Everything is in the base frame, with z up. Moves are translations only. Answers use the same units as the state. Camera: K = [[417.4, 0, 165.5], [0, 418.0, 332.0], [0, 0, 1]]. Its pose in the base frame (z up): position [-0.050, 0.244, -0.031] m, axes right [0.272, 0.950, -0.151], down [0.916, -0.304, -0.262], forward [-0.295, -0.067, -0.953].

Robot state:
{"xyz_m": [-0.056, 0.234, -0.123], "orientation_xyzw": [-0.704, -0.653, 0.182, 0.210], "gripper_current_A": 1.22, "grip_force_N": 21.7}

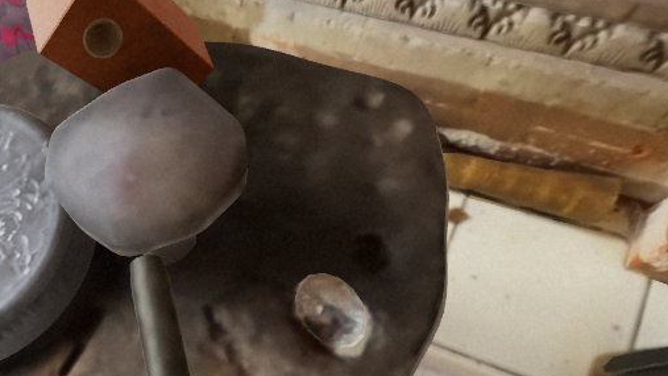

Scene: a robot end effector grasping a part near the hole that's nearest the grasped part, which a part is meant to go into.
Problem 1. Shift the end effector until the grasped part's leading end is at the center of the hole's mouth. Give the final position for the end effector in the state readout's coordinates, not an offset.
[-0.133, 0.241, -0.123]
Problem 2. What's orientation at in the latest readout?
[-0.704, -0.653, 0.182, 0.210]
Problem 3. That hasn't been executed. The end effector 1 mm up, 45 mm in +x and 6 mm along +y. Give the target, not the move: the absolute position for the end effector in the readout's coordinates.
[-0.011, 0.240, -0.122]
